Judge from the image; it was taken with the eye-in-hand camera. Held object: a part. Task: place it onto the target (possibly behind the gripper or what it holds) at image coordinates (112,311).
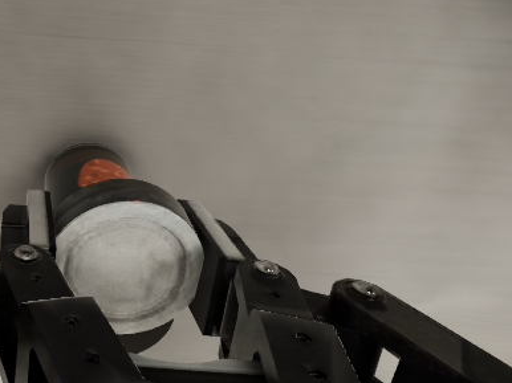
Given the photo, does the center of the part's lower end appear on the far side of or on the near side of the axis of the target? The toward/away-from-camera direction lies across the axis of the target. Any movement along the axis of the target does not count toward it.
near side

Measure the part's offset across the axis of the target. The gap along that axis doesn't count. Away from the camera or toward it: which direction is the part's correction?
Away from the camera.

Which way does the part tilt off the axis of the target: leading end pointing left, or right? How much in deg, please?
0.6 deg left
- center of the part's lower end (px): [117, 243]
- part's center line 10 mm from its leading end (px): [123, 265]
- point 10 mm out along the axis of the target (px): [117, 334]
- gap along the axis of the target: 13.0 mm
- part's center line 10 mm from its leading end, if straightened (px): [122, 266]
